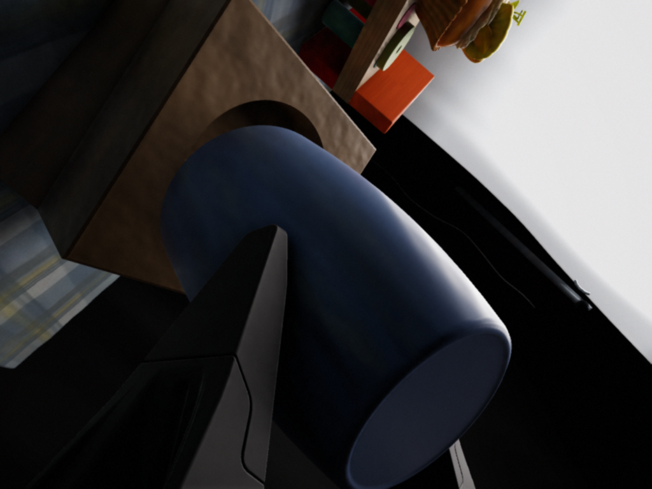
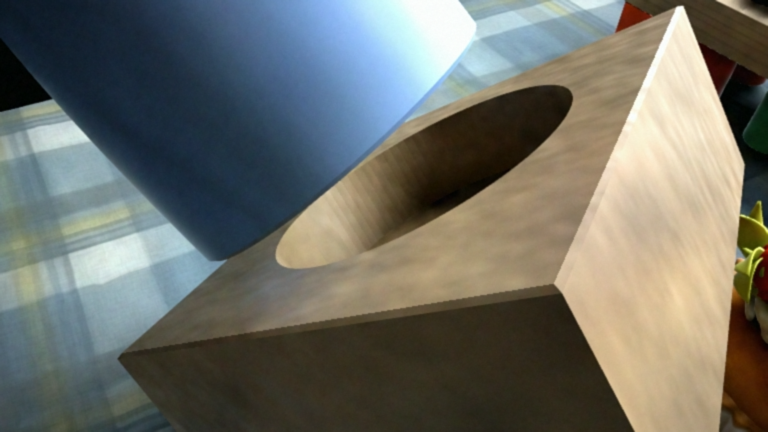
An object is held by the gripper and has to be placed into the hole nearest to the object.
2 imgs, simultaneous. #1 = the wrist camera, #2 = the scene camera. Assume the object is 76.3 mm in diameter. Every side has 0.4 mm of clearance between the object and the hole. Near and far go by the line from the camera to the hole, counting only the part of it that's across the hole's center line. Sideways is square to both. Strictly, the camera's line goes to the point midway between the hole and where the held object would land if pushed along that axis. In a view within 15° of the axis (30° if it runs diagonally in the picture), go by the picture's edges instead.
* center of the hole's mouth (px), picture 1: (260, 188)
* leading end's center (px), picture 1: (256, 216)
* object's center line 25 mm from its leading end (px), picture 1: (282, 245)
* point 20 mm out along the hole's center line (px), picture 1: (286, 204)
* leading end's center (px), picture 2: (339, 141)
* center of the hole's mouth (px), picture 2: (415, 169)
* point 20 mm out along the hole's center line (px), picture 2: (373, 94)
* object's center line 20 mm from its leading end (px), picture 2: (278, 71)
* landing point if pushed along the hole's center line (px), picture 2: (374, 198)
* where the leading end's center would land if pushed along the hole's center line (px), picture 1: (238, 203)

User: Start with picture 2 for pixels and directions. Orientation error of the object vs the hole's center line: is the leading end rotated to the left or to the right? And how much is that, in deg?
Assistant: right, 10°

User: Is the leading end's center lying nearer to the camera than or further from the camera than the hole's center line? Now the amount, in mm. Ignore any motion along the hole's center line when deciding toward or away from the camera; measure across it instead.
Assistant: nearer, 4.6 mm

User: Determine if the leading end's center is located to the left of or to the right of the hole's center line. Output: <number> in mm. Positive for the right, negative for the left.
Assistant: -11.8

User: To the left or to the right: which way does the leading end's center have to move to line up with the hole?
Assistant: right

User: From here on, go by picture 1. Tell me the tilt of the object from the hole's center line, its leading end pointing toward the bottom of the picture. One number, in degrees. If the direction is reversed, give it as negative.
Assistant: -7

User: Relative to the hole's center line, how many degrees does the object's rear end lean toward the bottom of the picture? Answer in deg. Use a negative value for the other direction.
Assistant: 7
